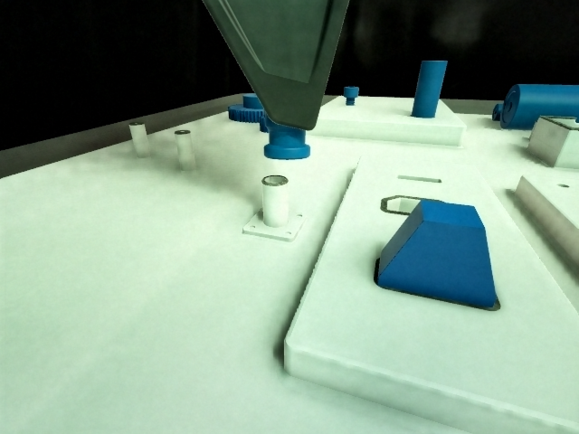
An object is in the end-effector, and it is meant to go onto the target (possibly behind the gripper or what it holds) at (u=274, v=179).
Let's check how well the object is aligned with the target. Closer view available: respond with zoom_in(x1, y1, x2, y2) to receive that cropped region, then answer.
zoom_in(240, 110, 340, 210)
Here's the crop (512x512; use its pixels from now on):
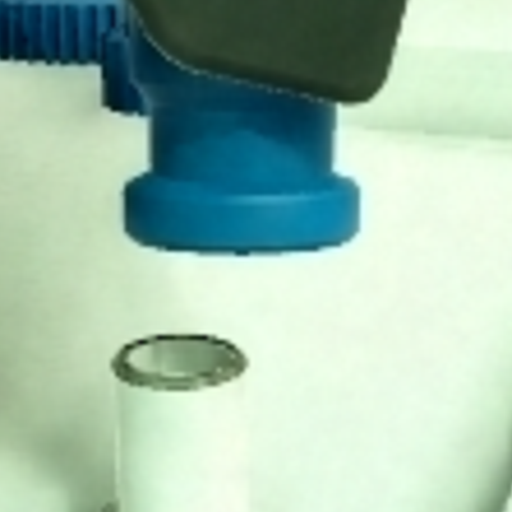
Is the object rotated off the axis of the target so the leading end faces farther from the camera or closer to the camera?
Closer
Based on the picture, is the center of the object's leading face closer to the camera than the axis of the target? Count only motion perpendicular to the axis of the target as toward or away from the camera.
No
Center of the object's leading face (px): (241, 238)
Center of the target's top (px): (179, 355)
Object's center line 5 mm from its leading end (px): (242, 152)
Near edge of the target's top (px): (178, 382)
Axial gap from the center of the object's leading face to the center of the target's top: 0.0066 m
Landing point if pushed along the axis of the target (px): (241, 342)
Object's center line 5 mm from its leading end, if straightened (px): (241, 154)
